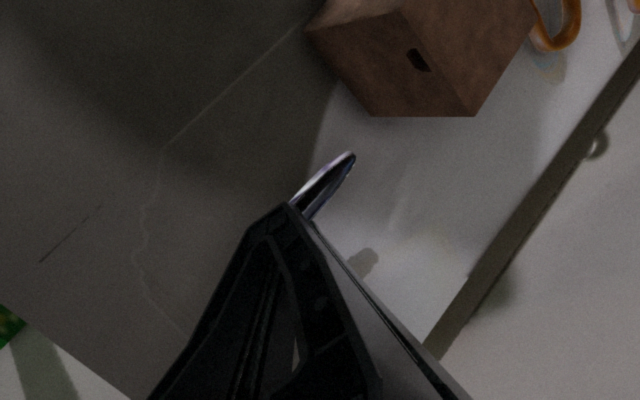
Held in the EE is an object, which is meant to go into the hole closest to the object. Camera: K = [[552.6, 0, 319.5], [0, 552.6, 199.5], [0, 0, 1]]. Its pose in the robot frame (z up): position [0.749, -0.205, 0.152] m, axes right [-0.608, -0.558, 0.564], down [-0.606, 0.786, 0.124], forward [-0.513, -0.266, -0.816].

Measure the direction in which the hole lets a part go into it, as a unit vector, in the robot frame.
[0.00, -1.00, 0.00]
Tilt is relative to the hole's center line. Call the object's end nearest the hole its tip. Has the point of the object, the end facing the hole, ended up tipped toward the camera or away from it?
Toward the camera
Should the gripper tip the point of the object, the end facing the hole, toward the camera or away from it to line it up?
Away from it
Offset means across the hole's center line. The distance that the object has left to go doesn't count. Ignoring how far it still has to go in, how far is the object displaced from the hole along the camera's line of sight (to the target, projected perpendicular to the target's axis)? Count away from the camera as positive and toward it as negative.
-2 mm
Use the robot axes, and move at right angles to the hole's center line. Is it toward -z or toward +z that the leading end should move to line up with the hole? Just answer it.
-z
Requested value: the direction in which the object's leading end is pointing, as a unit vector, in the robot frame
[0.01, -0.97, 0.24]
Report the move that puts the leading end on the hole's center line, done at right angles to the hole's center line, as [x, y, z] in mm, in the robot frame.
[-1.2, 0.0, -1.6]
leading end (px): [351, 152]
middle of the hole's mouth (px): [417, 61]
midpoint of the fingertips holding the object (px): [283, 229]
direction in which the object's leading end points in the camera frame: [0.67, -0.74, 0.06]
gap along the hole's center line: 34 mm
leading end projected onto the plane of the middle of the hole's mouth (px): [419, 57]
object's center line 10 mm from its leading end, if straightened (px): [329, 183]
